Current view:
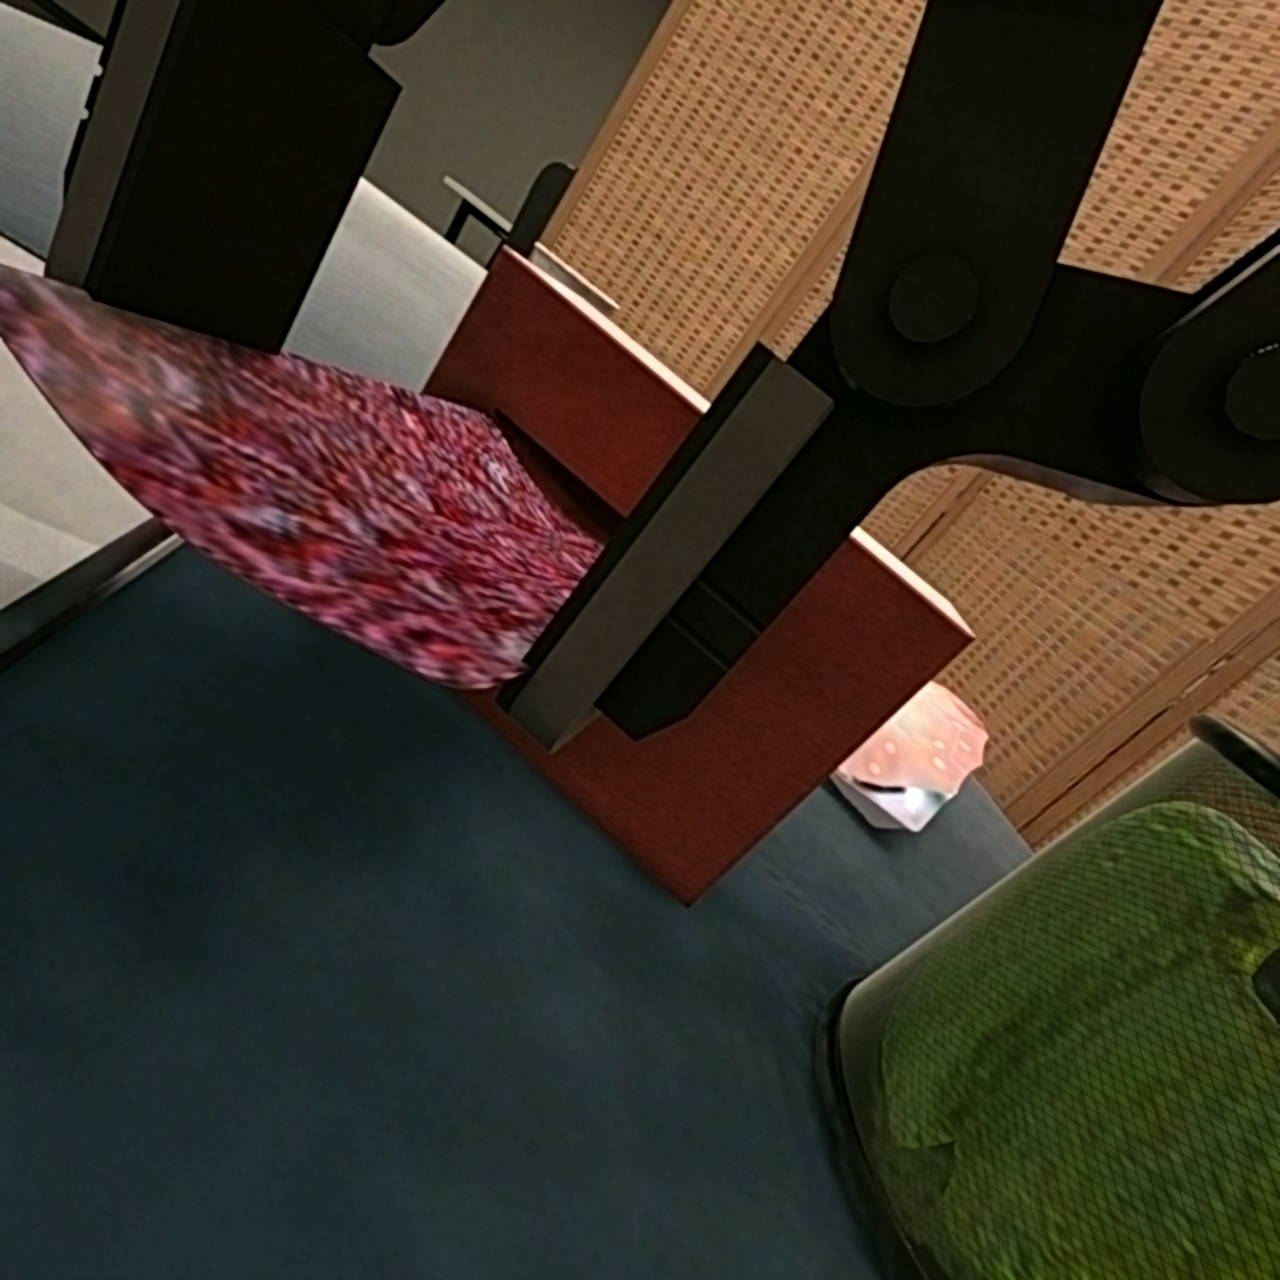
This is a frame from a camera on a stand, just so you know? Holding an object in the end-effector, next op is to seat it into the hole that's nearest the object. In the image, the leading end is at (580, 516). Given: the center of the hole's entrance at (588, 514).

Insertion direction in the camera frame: [0.31, -0.21, 0.93]
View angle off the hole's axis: 22°
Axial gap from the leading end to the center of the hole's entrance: 4 mm
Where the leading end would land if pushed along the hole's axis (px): (588, 515)
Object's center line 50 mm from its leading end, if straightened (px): (430, 530)

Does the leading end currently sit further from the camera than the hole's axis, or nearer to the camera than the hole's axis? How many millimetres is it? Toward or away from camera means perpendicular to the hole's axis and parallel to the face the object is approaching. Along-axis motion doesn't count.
0 mm

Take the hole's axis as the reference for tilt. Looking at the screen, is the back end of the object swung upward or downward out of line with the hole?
upward

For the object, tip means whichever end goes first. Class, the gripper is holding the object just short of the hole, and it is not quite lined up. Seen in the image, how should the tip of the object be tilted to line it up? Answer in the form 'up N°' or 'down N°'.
up 3°

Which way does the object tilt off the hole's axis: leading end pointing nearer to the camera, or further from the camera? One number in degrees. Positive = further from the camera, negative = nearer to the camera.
3

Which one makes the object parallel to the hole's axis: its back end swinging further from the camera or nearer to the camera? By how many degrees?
Further, 3°
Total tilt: 4°
